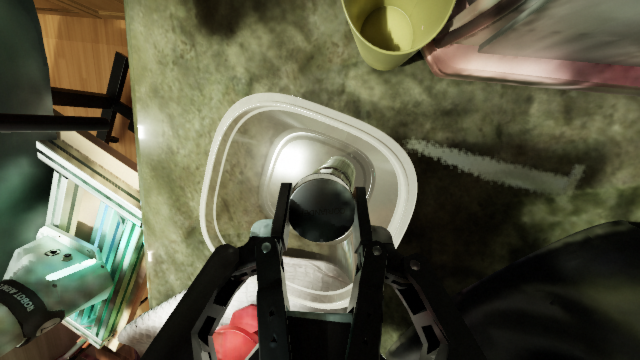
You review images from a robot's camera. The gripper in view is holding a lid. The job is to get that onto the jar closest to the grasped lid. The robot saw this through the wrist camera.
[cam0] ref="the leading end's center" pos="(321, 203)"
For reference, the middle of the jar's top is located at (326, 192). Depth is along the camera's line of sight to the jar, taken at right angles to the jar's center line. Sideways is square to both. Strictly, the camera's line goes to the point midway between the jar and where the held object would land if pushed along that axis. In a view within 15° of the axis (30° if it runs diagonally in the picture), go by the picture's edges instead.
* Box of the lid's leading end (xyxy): [289, 172, 353, 233]
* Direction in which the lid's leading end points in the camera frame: [0.00, -0.24, 0.97]
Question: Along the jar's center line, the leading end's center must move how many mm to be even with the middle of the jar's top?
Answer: Can't tell exactly from this far: about 22 to 41 mm. A closer look would settle it.
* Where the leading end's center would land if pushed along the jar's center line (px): (328, 190)
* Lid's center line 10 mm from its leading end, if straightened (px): (318, 209)
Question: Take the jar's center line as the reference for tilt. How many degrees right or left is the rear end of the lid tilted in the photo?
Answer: 10° right.
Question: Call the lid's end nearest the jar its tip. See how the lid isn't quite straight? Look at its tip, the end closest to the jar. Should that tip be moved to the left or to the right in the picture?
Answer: Right
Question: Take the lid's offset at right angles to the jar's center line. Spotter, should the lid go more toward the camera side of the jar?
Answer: No
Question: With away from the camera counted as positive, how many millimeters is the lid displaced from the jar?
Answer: -2.6 mm
